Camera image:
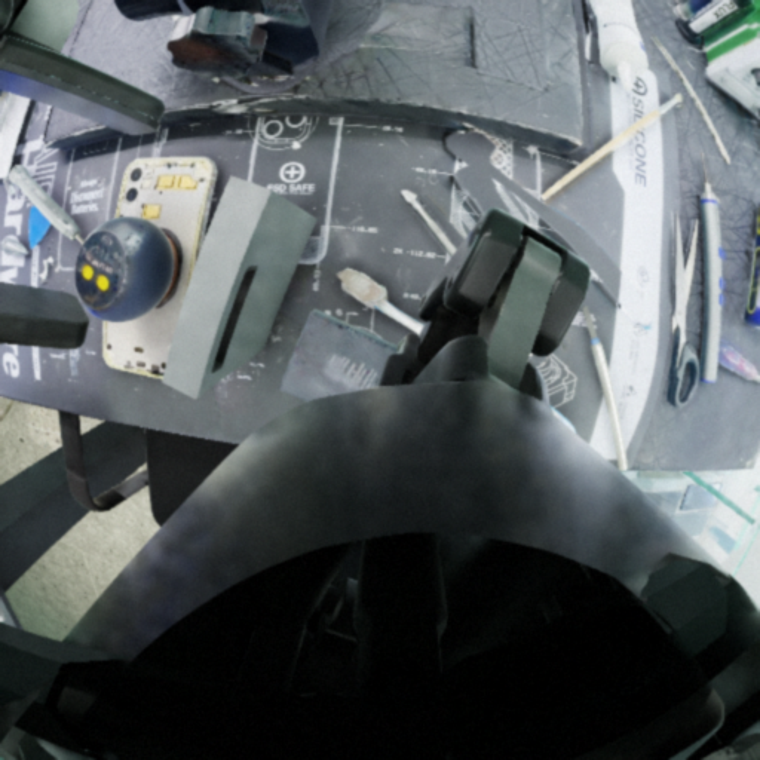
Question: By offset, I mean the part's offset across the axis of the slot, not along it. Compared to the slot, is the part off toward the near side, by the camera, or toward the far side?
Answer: Toward the far side, 19.2 mm.

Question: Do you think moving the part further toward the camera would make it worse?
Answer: No

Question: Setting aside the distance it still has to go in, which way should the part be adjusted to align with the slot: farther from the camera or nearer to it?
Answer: Nearer
